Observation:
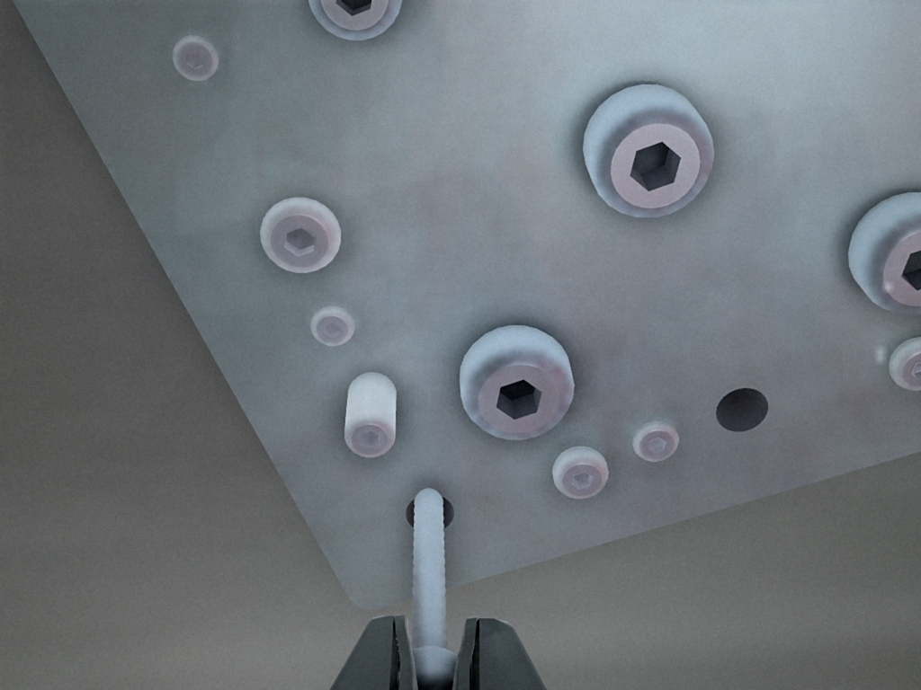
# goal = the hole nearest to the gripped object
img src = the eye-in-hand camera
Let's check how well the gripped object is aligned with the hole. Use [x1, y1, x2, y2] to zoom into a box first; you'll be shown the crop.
[200, 290, 600, 690]
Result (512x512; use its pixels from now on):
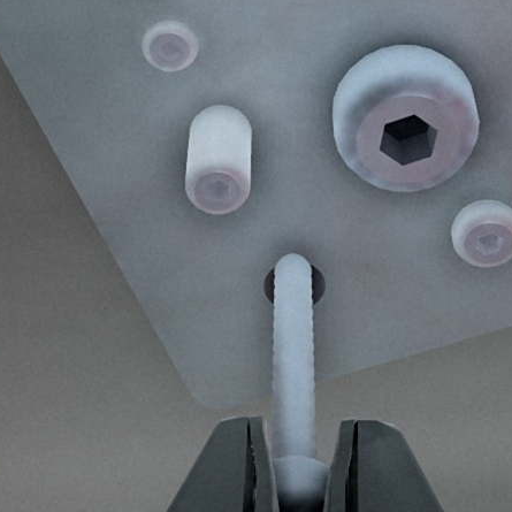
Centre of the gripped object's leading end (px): (292, 267)
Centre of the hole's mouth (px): (294, 286)
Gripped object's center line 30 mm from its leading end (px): (293, 461)
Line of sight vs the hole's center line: 39°
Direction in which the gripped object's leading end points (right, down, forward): [-0.03, -0.35, 0.94]
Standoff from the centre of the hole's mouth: 1.5 mm
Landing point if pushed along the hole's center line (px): (292, 257)

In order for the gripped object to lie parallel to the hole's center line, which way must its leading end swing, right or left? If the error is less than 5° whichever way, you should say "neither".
neither

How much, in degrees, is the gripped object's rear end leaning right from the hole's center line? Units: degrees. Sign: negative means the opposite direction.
0

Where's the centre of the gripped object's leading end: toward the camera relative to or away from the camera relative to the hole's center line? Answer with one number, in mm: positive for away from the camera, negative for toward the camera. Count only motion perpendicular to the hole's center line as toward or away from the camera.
-3.5

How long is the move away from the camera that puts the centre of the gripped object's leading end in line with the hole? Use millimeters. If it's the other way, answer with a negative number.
3.5

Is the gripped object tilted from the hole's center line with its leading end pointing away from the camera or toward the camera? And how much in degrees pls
Away, 10°
